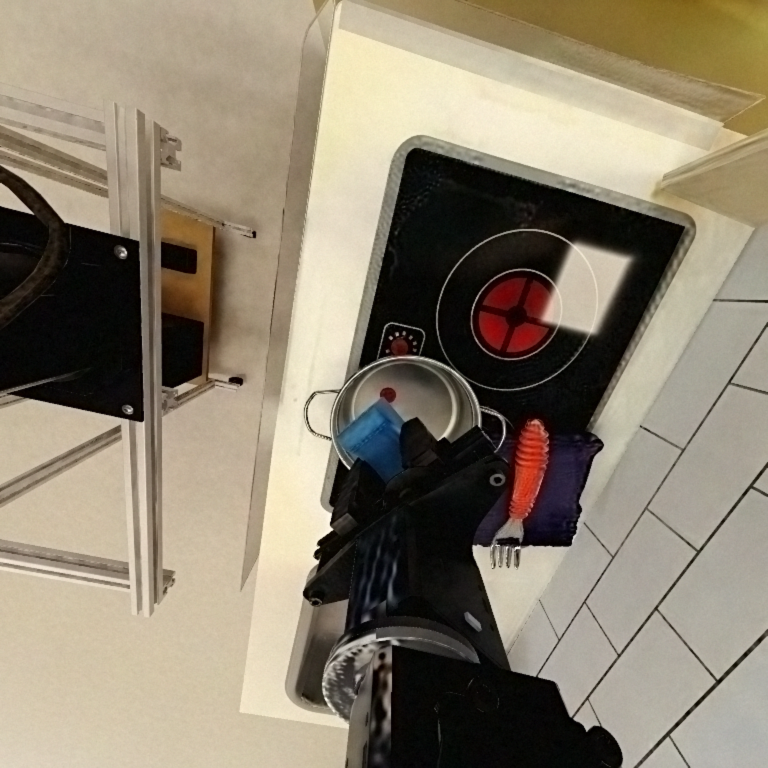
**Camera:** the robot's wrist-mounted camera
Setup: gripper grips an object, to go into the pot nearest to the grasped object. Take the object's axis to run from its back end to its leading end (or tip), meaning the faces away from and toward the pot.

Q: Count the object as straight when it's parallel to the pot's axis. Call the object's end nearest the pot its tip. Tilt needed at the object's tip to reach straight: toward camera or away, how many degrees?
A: Toward, 11°
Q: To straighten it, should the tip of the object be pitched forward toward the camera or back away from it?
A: The tip should be pitched forward toward the camera.
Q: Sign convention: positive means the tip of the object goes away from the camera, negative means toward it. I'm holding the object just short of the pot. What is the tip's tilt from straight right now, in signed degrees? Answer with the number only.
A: 11
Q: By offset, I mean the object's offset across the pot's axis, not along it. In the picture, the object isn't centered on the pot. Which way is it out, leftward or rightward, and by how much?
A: Leftward, 6.2 mm
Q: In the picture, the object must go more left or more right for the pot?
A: More right
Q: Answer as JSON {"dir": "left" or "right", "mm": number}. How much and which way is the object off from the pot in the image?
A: {"dir": "left", "mm": 6.2}
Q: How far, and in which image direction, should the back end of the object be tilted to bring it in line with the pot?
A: 8° to the right
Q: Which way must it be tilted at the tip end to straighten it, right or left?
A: left
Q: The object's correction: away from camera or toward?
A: Toward the camera.
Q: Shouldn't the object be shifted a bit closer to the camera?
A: Yes
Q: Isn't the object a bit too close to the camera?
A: No
